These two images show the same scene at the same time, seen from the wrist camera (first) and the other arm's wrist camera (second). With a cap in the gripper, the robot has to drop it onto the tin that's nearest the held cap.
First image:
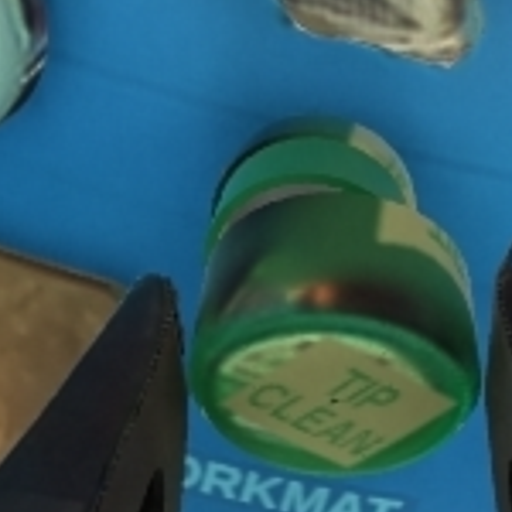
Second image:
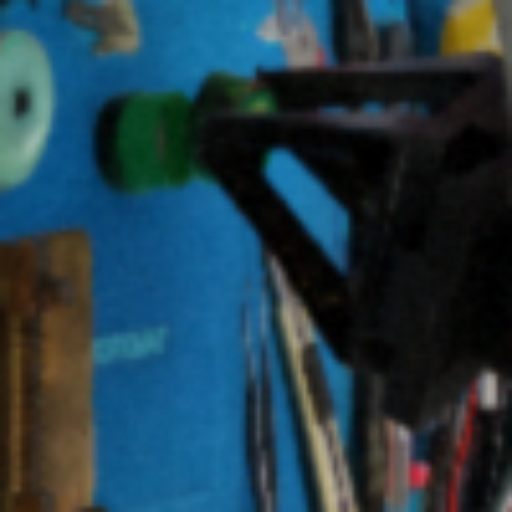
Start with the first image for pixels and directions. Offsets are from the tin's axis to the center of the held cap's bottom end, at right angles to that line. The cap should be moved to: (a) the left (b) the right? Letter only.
a
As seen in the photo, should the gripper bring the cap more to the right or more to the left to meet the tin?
It should bring it more to the left.
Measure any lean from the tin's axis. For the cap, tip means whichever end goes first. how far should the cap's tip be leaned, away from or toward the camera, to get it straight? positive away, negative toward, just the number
+15.6°
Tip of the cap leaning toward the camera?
Yes
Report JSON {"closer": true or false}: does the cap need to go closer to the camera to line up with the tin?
{"closer": false}
